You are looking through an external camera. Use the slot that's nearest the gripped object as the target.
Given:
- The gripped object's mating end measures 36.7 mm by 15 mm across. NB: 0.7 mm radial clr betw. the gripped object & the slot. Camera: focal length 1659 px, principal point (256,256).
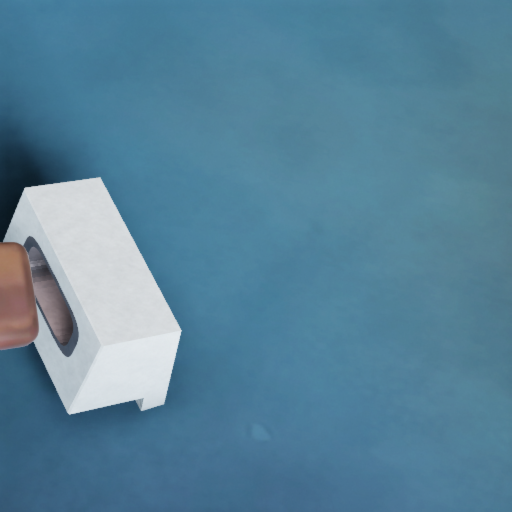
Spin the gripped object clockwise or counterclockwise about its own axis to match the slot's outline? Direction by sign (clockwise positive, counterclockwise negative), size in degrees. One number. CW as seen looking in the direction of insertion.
-23
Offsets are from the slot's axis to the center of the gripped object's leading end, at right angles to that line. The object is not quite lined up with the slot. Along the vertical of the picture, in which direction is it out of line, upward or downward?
Upward
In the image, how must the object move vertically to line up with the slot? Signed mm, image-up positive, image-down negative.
-2.0 mm
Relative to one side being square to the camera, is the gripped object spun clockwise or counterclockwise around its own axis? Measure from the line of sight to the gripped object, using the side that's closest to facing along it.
counterclockwise
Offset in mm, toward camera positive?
11.0 mm
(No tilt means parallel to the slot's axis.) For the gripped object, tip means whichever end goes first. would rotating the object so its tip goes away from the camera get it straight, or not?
yes
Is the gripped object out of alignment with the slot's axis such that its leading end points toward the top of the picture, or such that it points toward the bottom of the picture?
down
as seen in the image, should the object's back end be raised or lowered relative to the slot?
it should be lowered.
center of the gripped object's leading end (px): (31,293)
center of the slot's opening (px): (48,296)
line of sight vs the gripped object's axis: 73°
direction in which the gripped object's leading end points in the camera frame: [0.90, -0.07, 0.42]
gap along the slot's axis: 11.5 mm
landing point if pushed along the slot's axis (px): (61,287)
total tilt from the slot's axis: 10°
